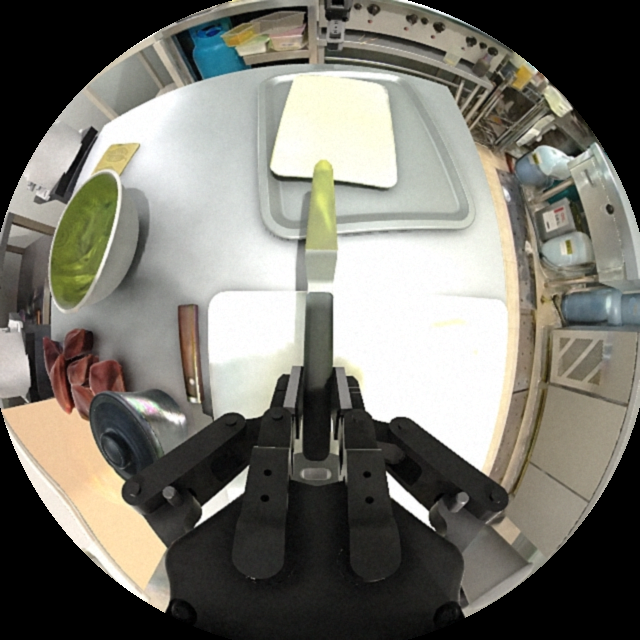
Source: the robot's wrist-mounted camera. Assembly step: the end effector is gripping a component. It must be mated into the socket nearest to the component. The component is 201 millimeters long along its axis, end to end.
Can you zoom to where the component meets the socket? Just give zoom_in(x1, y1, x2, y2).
zoom_in(240, 340, 400, 500)
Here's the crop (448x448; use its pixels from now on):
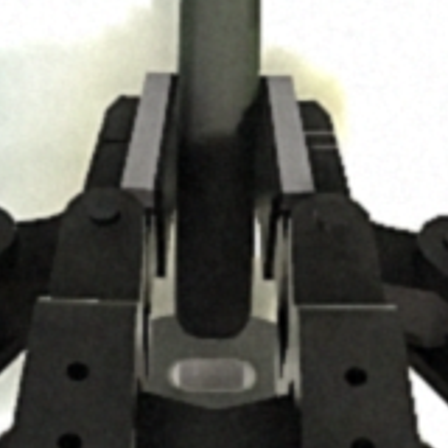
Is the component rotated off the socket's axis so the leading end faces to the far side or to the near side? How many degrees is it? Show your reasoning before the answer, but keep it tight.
If it were straight, the component would be seen about 55° from end-on
It's seen about 55° from end-on
Its tail end leans 55 - 55 = 0°
So: 0°
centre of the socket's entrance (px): [211, 374]
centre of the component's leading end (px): [212, 331]
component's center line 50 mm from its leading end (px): [217, 129]
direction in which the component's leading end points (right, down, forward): [-0.02, 1.00, 0.01]
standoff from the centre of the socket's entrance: 16.5 mm
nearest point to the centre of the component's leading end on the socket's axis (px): [212, 322]
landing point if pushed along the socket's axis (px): [211, 384]
